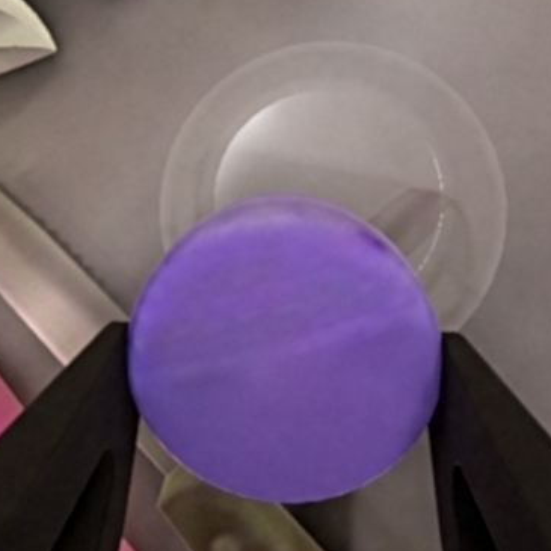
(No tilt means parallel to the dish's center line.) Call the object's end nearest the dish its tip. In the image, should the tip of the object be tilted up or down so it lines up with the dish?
down
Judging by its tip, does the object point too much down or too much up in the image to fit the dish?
up
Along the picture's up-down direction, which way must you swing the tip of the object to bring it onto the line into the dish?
Downward
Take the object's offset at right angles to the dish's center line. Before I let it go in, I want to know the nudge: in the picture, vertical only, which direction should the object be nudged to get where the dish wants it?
Up
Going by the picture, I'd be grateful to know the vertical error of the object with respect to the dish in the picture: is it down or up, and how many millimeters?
Down, 12.6 mm
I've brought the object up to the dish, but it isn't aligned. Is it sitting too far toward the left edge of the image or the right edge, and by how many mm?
The left edge, 7.5 mm
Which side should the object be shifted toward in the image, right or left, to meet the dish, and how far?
Right, 7.5 mm
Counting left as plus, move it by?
-7.5 mm
